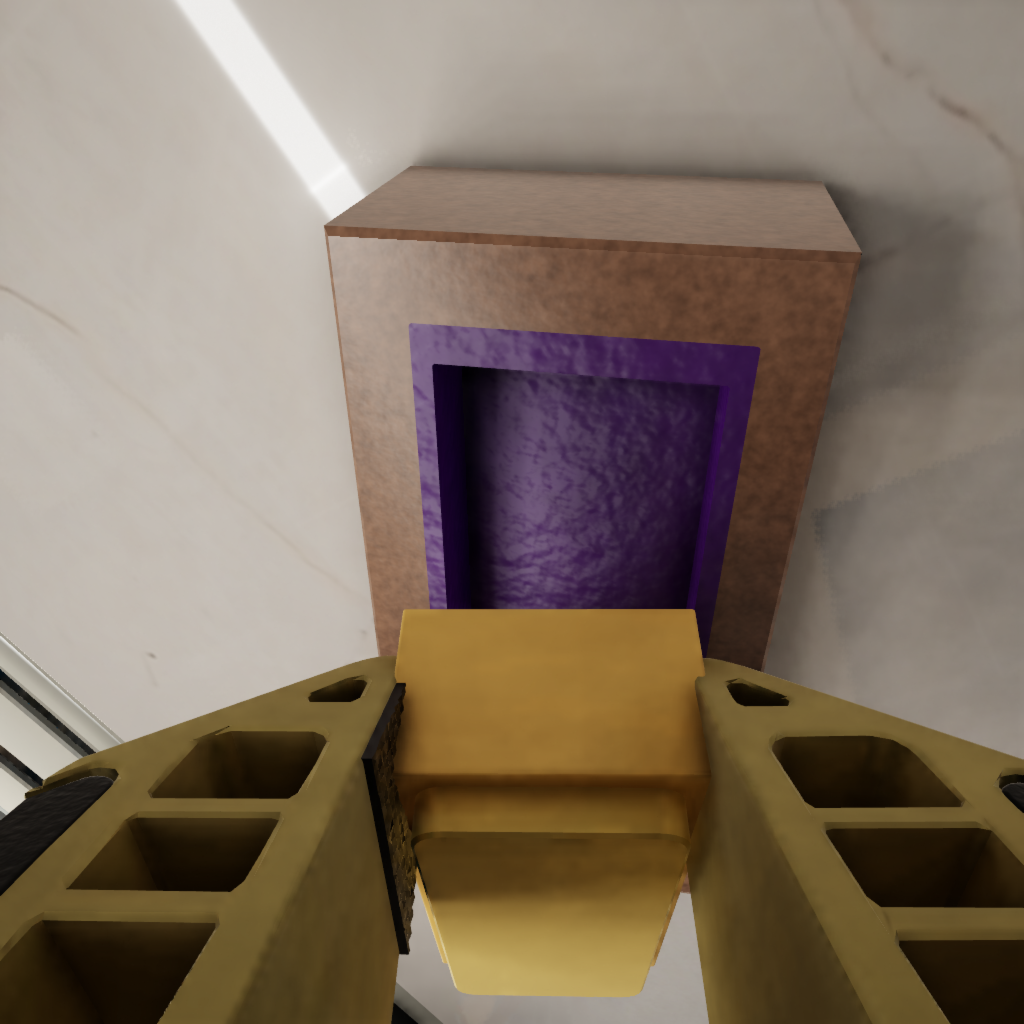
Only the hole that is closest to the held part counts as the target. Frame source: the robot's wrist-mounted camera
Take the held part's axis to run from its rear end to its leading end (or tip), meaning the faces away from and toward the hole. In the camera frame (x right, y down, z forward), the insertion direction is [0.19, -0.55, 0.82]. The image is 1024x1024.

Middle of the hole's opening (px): [566, 594]
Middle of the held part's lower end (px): [547, 746]
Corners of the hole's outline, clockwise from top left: [432, 363], [730, 386], [669, 769], [454, 737]
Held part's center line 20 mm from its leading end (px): [548, 900]
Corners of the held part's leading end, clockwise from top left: [402, 607], [695, 607], [643, 838], [451, 836]
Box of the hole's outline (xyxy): [432, 363, 730, 769]
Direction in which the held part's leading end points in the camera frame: [0.02, -0.73, 0.68]
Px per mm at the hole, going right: 7.0
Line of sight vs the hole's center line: 40°
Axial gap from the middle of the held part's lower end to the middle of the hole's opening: 15 mm
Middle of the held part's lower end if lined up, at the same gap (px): [550, 670]
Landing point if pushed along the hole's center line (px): [562, 668]

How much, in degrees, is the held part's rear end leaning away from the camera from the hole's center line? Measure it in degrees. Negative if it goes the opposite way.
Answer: 12

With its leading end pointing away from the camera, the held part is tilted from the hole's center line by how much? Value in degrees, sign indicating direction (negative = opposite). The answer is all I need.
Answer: -12

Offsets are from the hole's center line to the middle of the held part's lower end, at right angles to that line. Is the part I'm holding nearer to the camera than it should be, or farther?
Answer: It's farther than it should be.

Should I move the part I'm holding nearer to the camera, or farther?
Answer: I should move it nearer.

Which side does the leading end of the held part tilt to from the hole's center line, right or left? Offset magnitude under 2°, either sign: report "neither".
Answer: Left

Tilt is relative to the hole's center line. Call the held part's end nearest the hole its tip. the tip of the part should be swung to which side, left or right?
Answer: right
